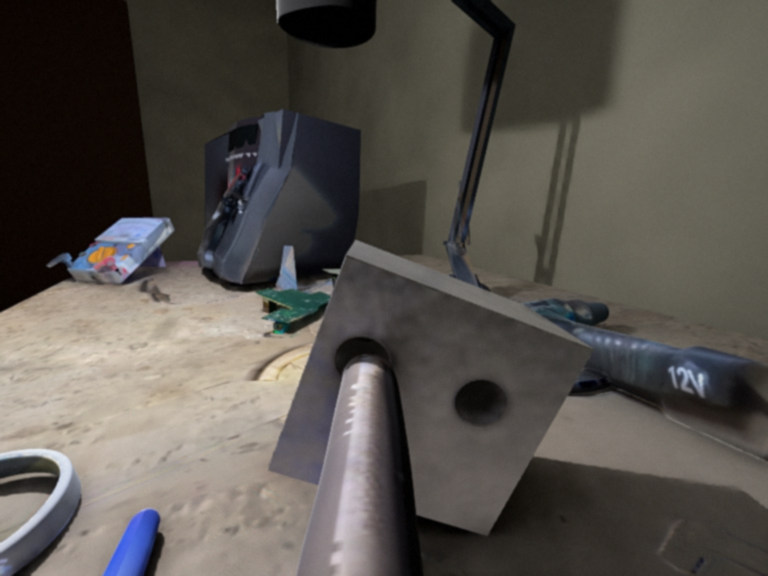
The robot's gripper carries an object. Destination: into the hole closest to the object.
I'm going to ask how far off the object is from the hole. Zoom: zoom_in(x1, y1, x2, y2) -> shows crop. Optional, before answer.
zoom_in(200, 256, 520, 576)
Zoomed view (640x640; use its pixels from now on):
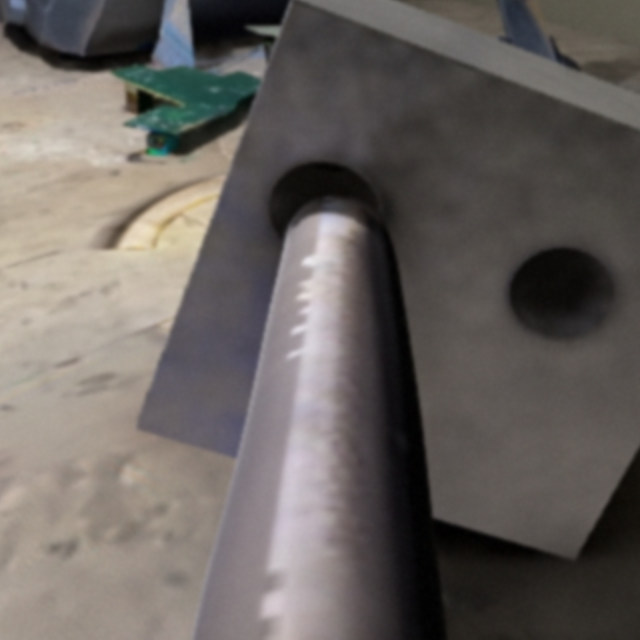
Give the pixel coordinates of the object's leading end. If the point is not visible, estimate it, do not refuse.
(338, 242)
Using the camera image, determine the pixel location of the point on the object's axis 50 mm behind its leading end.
(336, 449)
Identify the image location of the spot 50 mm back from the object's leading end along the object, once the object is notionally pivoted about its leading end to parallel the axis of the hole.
(329, 492)
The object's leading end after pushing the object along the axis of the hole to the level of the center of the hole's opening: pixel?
(338, 239)
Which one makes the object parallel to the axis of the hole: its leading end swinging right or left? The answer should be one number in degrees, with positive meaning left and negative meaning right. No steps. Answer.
0
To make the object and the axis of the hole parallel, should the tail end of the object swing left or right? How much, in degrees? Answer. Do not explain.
0°
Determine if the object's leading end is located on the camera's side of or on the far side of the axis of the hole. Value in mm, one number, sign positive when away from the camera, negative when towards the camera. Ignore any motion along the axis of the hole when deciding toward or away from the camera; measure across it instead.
5.1
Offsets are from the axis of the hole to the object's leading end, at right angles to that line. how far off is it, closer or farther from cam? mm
farther, 5.1 mm
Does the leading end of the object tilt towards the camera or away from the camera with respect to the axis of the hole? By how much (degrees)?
away, 6°
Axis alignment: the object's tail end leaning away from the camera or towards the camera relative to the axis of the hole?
towards
